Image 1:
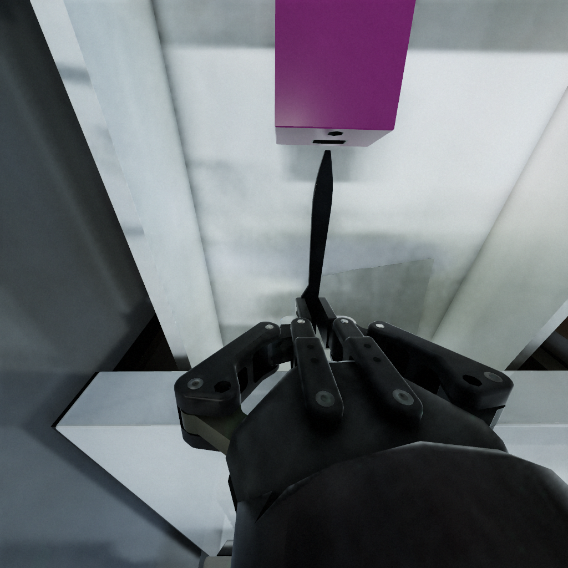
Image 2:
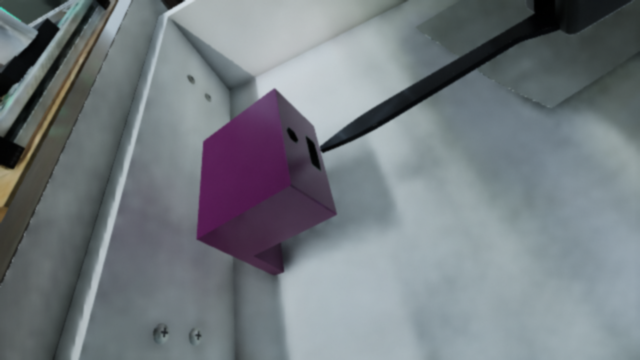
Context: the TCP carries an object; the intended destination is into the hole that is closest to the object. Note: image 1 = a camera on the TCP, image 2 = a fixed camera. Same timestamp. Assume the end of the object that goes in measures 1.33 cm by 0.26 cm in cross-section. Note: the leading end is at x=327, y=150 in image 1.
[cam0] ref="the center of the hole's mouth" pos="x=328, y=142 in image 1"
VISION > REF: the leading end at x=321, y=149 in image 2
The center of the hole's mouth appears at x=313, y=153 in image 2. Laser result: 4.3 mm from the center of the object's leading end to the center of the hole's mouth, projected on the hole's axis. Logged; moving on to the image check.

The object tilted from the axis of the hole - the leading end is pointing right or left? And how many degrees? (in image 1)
Right, 1°

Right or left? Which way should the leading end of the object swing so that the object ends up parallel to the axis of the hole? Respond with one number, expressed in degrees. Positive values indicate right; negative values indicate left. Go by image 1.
-1

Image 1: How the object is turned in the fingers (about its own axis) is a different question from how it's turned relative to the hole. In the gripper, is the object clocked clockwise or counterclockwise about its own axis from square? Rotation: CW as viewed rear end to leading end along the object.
Clockwise

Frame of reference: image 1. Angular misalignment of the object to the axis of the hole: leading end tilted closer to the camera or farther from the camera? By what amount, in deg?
Farther, 1°

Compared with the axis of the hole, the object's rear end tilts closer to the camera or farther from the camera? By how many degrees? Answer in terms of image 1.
Closer, 1°

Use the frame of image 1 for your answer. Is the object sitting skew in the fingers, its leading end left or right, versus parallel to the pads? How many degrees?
Right, 1°

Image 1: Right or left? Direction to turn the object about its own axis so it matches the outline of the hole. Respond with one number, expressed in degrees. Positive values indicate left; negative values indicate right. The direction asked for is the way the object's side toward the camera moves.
13
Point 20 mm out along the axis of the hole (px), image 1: x=325, y=178
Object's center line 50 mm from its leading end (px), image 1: x=319, y=233
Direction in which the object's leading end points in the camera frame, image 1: [0.04, -0.94, -0.33]
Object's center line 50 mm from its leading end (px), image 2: x=416, y=92
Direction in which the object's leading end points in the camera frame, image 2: [-0.81, 0.45, 0.38]
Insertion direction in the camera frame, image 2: [-0.82, 0.46, 0.35]
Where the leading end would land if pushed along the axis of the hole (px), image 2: x=314, y=154
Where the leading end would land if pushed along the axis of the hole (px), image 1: x=328, y=142

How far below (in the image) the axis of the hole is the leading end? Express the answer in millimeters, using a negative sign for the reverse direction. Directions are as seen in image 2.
0.6
